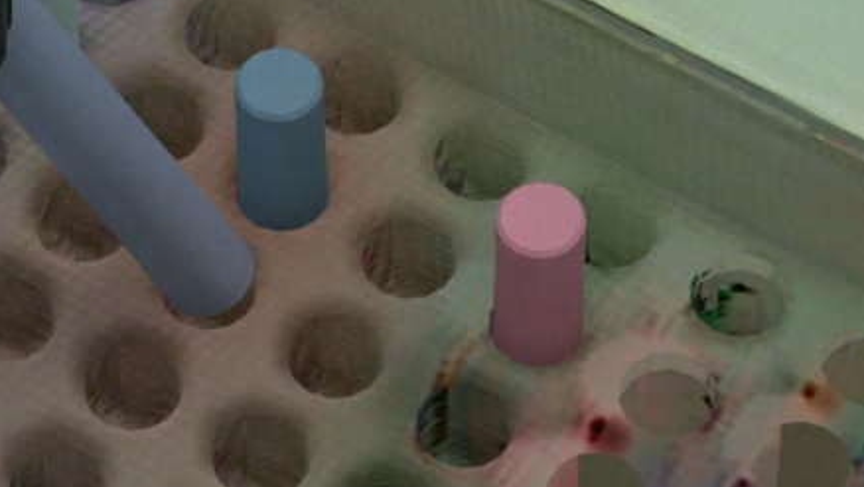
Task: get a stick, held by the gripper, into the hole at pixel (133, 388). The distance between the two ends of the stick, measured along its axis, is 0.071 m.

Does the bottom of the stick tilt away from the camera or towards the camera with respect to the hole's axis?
away
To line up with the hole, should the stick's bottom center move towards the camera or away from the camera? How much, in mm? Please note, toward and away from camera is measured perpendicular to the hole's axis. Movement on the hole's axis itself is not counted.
towards, 9.9 mm
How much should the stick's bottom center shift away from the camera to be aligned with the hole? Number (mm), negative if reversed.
-9.9
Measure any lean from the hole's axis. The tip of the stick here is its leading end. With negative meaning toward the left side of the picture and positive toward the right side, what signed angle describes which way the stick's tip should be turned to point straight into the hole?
-19°
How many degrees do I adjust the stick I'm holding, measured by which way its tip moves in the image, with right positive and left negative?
-19°
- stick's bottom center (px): x=209, y=273
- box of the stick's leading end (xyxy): [165, 230, 254, 317]
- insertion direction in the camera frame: [0.04, 0.52, 0.85]
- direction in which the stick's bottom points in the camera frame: [0.36, 0.40, 0.84]
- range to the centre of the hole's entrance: 59.1 cm
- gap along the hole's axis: 2.6 mm
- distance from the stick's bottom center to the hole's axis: 12.4 mm
